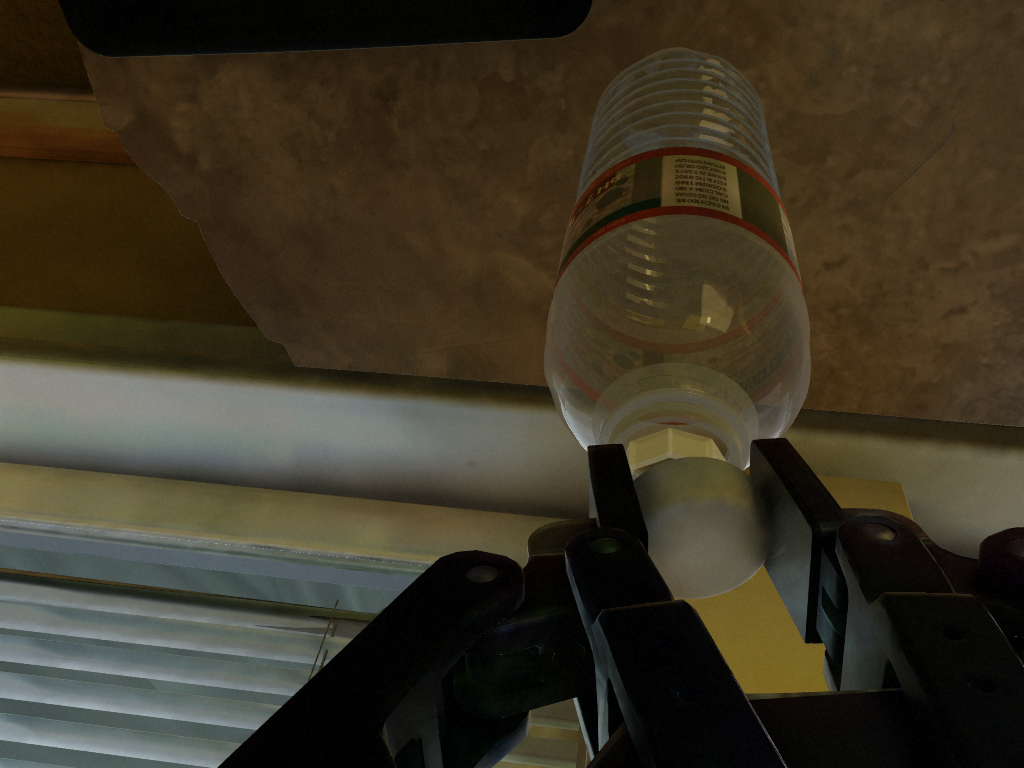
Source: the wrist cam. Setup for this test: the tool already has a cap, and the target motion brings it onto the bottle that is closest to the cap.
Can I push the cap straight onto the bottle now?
Not yet. Swing the cap's tail end 9.0° to the left and 5.2° away from the viewer, pivoting on its leading end. Shift the cap 3 mm to the left. Then push it straight on.
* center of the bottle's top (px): (673, 494)
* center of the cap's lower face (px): (688, 512)
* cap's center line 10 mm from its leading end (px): (697, 548)
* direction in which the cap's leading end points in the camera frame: [0.00, -0.54, 0.84]
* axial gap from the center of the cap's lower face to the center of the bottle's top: 5 mm
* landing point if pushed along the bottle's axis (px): (688, 492)
